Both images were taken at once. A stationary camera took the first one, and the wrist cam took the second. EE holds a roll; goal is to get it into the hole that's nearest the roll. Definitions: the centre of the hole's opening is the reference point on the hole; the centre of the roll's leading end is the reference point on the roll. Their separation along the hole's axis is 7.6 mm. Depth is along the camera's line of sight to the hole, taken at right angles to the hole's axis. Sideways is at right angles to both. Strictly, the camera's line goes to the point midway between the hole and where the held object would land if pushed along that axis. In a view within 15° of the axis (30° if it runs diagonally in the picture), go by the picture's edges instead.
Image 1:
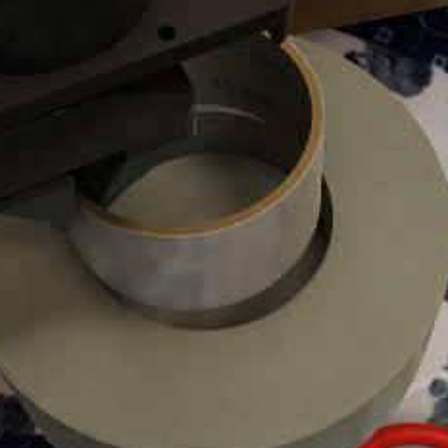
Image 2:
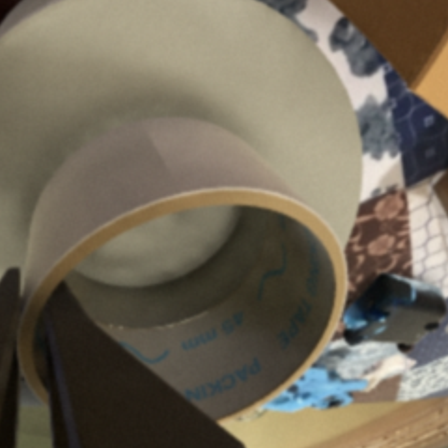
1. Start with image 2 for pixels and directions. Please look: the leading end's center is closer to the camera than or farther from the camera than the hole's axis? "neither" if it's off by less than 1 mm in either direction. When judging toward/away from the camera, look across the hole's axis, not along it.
Closer
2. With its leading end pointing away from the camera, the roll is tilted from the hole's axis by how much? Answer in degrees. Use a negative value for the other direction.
1
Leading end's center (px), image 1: (194,196)
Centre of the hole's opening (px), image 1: (206,214)
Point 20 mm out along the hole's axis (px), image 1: (203,182)
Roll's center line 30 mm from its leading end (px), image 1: (186,143)
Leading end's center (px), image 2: (159,243)
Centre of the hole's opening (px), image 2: (159,240)
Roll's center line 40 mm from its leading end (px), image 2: (189,332)
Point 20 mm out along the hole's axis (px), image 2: (172,276)
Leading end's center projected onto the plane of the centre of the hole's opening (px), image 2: (155,230)
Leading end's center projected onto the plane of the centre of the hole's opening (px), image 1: (196,208)
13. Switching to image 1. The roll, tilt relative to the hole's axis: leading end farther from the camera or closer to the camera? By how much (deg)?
Closer, 1°
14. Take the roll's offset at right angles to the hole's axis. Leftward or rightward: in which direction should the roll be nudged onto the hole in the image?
Rightward
